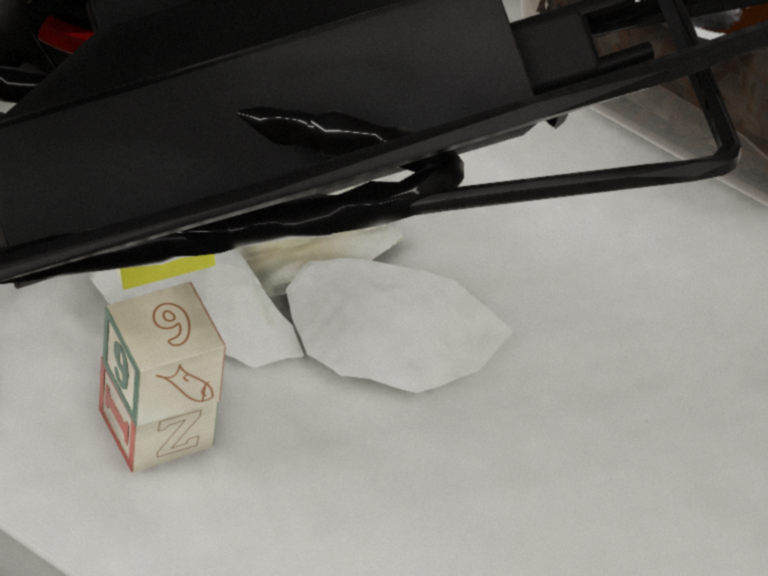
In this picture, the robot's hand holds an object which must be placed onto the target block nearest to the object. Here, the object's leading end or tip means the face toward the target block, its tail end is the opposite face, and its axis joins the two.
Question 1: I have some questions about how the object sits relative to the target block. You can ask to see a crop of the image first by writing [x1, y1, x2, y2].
[0, 20, 410, 430]
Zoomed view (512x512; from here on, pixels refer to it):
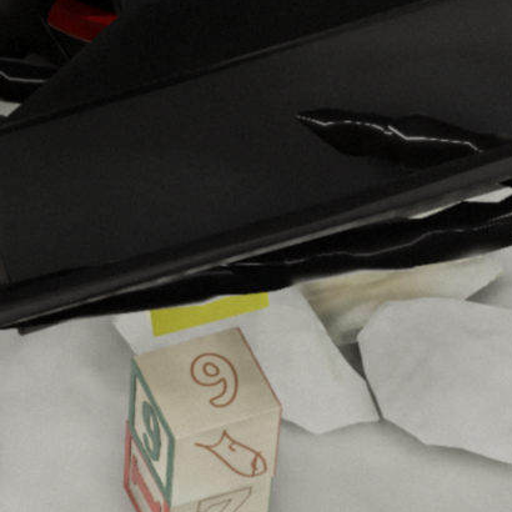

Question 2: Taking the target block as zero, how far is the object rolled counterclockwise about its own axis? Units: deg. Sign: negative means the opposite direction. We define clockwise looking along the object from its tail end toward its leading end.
-6

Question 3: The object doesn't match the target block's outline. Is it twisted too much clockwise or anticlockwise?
clockwise

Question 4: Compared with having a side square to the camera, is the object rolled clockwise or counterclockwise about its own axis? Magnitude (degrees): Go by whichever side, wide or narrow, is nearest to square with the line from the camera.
Counterclockwise, 11 degrees

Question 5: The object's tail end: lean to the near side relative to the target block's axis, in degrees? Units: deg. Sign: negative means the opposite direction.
4

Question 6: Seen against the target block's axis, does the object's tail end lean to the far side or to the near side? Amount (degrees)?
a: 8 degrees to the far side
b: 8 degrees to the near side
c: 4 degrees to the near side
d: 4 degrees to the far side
c

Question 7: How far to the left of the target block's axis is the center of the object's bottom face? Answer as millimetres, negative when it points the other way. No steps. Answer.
10

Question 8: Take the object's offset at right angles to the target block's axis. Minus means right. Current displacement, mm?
10 mm

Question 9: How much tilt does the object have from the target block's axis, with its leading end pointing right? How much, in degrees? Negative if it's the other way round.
6

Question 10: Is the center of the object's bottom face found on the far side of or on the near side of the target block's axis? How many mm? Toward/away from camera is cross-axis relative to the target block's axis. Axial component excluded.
Far side, 14 mm
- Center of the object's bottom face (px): [178, 231]
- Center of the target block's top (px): [206, 381]
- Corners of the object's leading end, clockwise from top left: [90, 158], [202, 130], [269, 307], [154, 338]
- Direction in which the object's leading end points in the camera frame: [-0.01, 0.60, 0.80]
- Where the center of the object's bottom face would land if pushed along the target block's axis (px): [172, 336]
